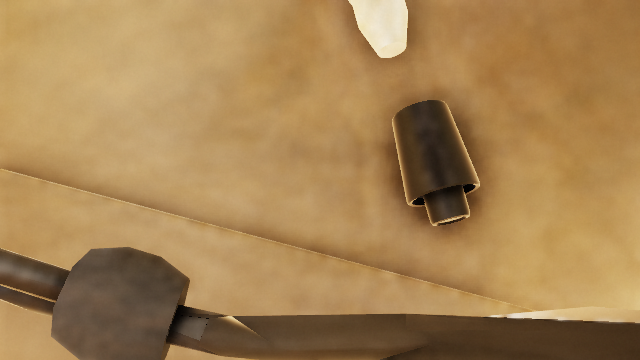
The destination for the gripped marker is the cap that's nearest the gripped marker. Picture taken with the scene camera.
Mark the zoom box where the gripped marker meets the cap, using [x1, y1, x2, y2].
[320, 0, 530, 210]
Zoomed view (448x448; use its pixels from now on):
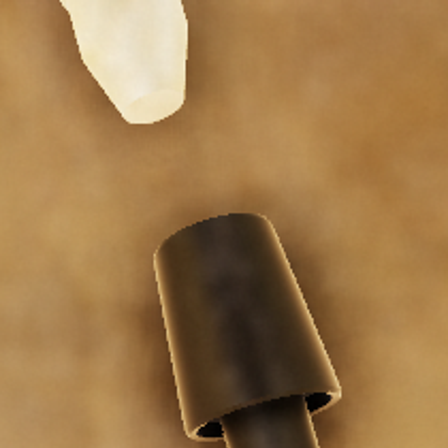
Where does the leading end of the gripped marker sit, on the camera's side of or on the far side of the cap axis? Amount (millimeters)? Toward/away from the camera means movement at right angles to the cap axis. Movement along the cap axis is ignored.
2.1 mm to the camera's side
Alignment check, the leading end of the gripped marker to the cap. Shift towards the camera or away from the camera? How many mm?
2.1 mm away
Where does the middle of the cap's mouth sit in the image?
(212, 242)
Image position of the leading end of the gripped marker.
(153, 107)
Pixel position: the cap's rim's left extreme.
(155, 259)
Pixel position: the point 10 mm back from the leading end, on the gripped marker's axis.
(134, 41)
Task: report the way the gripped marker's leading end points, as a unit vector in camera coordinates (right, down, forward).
[0.22, 0.94, -0.27]
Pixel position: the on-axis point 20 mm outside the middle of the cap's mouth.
(171, 105)
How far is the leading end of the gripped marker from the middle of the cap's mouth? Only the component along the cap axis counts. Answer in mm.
19.5 mm
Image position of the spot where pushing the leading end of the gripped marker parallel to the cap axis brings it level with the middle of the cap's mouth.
(193, 242)
